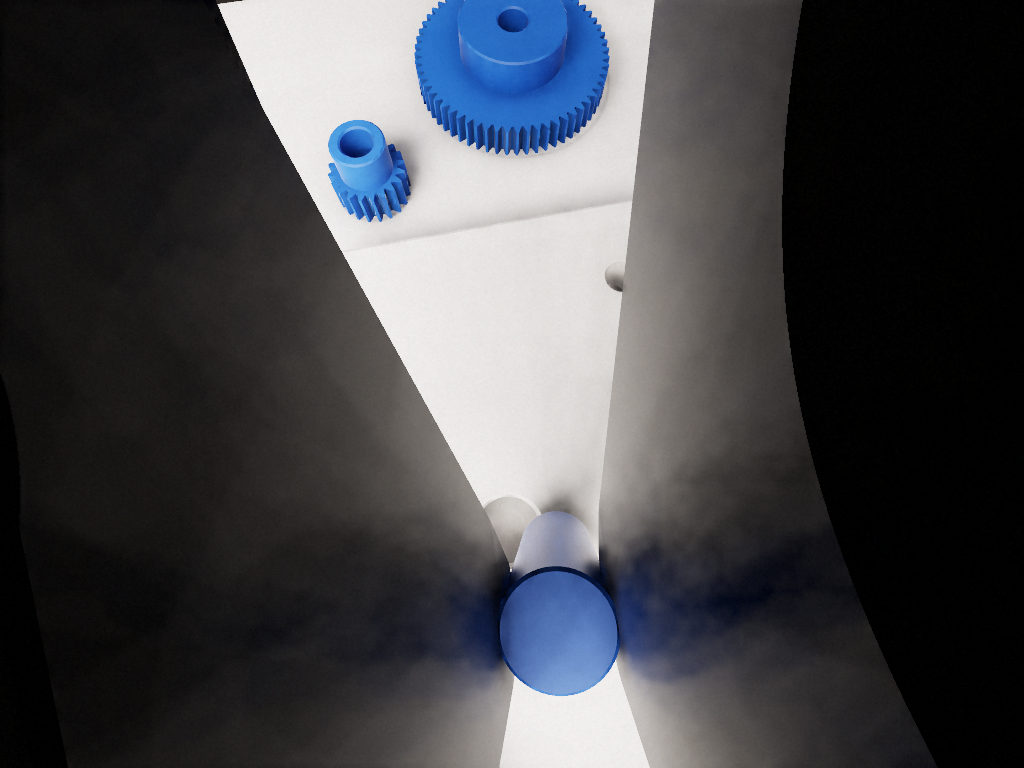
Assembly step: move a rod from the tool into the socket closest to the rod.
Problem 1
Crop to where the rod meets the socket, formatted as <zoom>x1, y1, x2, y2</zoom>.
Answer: <zoom>410, 370, 700, 660</zoom>
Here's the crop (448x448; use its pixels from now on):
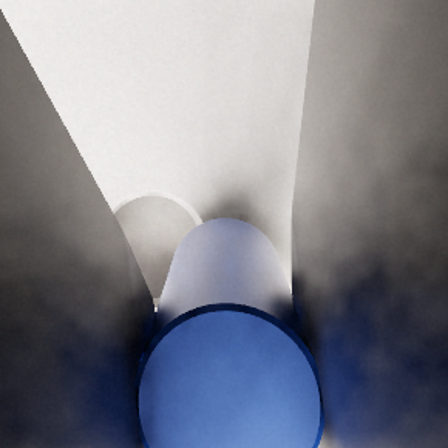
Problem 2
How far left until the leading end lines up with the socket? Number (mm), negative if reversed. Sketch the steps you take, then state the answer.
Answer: Leading end at (226, 273), socket at (153, 248)
Gap along the axis ≈ 3.6 mm
Pushed straight in, it lands at (223, 271)
Its miss has a component of 70.2 px right
Scale that way ≈ 6.56 px/mm
Offset = 70.2 / 6.56 = 10.7 mm
So: 10.7
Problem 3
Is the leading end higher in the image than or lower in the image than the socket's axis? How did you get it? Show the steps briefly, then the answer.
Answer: Leading end at (226, 273), socket at (153, 248)
Gap along the axis ≈ 3.6 mm
Pushed straight in, it lands at (223, 271)
Its miss has a component of 23.4 px toward the bottom of the picture
Scale that way ≈ 6.87 px/mm
Offset = 23.4 / 6.87 = 3.4 mm
So: lower
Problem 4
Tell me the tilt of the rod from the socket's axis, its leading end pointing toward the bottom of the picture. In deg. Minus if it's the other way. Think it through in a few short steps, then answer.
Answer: Leading end at (226, 273)
30 mm back along its center line: (227, 334)
If it were straight, that would be at (255, 290)
The difference has a component of 44.2 px toward the bottom of the picture
At about 9.75 px/mm, that's 44.2 / 9.75 = 4.5 mm
Its back end leans asin(4.5 / 30) = 9° that way, so its leading end points toward the top of the picture
So: -9
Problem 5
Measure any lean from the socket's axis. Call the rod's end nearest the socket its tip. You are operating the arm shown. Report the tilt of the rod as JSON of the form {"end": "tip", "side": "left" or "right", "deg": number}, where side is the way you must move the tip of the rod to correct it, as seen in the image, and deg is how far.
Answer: {"end": "tip", "side": "left", "deg": 6}
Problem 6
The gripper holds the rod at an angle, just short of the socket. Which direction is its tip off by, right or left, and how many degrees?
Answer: Right, 6 degrees
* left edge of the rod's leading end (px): (171, 272)
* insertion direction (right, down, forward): [-0.02, 0.25, 0.97]
